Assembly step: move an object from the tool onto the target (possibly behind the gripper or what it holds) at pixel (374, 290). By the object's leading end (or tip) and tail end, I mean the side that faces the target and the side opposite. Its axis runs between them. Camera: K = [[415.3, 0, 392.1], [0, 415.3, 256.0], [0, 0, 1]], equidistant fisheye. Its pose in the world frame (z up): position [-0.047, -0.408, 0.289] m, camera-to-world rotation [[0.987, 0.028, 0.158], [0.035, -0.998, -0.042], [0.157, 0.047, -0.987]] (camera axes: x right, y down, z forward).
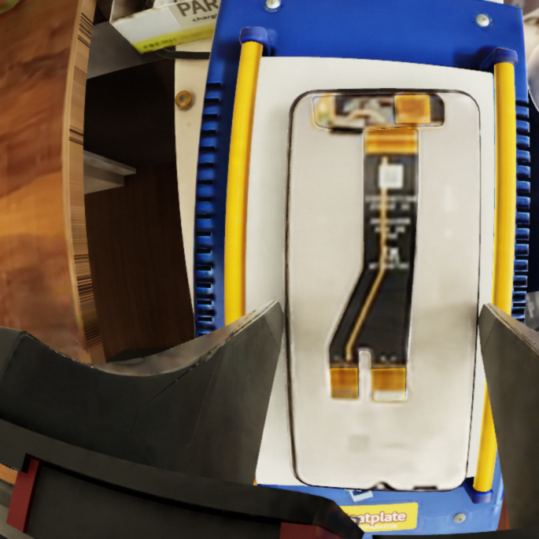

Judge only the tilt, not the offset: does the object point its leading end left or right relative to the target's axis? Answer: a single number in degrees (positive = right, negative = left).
9.0

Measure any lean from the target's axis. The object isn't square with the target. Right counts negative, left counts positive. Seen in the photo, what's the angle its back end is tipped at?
9.0°

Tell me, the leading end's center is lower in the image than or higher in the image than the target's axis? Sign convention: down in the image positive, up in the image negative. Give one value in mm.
0.4

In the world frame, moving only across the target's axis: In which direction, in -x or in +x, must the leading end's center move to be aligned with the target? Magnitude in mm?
0.7 mm +x

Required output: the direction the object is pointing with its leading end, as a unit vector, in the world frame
[0.16, -0.02, -0.99]

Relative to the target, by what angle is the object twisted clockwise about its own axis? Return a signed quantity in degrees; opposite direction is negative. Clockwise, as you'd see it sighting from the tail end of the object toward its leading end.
-0.8

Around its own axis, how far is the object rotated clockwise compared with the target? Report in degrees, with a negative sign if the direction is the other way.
-0.8

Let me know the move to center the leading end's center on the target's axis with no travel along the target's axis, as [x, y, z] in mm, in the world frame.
[0.7, 0.4, 0.0]

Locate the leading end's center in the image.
(380, 301)

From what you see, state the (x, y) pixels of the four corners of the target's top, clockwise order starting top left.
(257, 48), (501, 69), (478, 487), (253, 495)

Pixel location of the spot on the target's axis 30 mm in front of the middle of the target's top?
(383, 301)

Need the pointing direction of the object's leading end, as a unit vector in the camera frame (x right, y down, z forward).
[0.00, -0.02, 1.00]

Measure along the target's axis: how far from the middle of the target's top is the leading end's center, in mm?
Unclear from nearly end-on: probably 19 to 38 mm. A look from the side would help.

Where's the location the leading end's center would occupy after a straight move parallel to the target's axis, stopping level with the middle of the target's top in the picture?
(372, 291)
